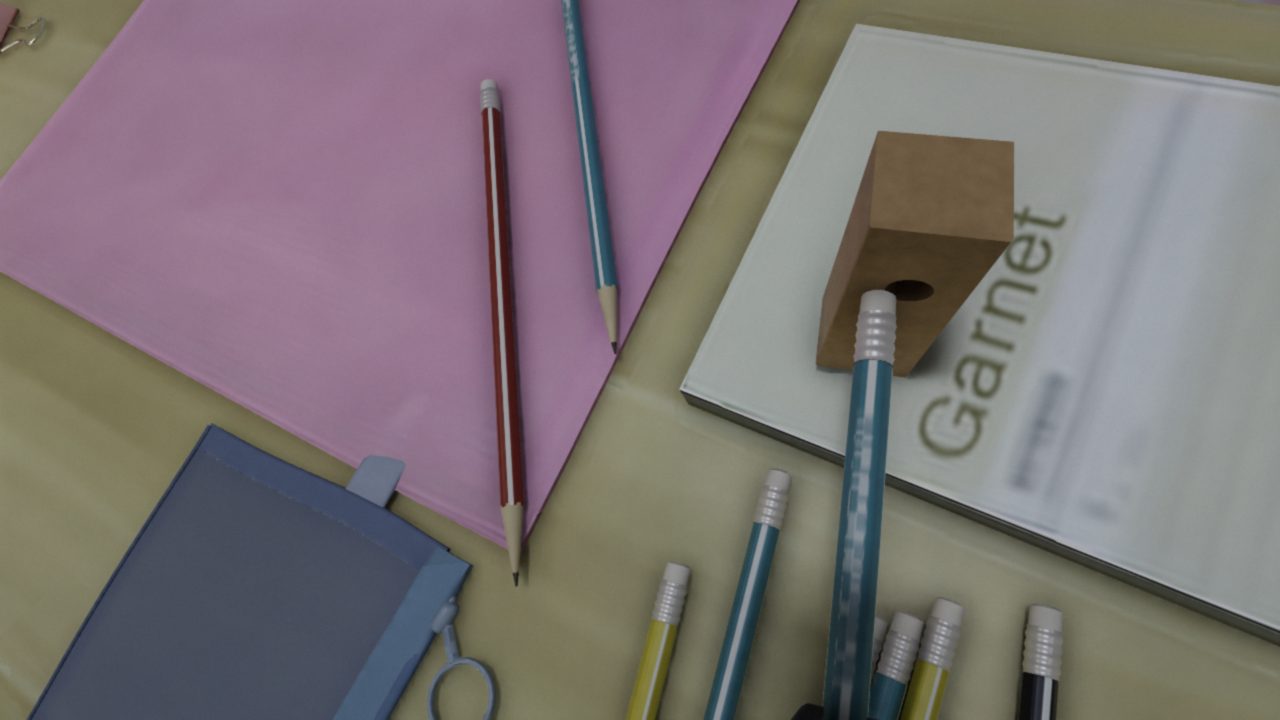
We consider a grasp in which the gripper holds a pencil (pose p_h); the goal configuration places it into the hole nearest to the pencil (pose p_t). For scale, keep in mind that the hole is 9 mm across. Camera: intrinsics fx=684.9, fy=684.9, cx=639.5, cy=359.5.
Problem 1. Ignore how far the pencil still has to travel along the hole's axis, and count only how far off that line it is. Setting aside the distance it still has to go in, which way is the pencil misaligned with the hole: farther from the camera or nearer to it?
Farther

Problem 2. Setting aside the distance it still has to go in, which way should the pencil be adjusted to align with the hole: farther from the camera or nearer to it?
Nearer

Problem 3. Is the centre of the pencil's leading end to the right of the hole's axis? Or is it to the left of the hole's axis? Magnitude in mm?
Left, 5.5 mm

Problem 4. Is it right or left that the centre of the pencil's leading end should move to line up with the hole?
Right

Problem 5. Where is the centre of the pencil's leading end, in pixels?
(878, 295)

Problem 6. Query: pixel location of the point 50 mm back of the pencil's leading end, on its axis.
(857, 550)

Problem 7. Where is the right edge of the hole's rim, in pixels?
(934, 291)

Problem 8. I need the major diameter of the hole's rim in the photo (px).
49 px

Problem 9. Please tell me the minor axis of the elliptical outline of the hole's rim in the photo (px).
21 px

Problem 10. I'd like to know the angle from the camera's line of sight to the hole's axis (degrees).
63°

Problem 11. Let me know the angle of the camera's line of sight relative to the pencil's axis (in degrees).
63°

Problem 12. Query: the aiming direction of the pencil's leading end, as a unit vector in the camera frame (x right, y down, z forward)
[0.19, -0.93, 0.33]

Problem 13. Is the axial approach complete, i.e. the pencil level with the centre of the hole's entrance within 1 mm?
Yes

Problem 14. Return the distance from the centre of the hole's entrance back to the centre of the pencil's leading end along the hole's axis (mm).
0.5 mm

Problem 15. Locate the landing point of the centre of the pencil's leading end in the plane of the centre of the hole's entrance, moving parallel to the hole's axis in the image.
(879, 292)
